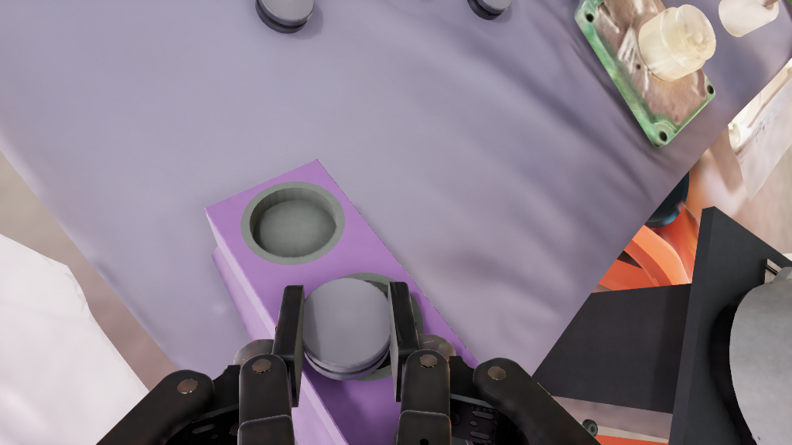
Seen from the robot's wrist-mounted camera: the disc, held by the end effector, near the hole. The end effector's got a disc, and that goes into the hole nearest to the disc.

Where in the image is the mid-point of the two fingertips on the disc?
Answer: x=346, y=304
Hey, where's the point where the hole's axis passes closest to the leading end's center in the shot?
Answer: x=365, y=320
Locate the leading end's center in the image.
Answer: x=346, y=337
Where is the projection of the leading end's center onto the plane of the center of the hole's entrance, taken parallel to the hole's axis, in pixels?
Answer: x=346, y=339
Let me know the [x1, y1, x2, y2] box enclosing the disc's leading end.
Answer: [301, 297, 391, 381]
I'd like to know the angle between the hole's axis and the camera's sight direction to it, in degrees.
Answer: 24
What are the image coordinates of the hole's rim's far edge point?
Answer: x=367, y=280
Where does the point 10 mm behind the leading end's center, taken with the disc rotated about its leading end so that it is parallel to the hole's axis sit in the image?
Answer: x=347, y=326
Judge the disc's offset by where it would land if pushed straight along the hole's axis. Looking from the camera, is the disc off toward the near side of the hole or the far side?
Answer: Near side
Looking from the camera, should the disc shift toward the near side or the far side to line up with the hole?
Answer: Far side
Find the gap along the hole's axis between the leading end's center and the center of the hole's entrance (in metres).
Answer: 0.002
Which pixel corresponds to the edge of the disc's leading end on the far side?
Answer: x=349, y=296
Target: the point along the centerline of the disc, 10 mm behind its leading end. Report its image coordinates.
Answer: x=346, y=326
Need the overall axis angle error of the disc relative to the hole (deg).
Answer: 1
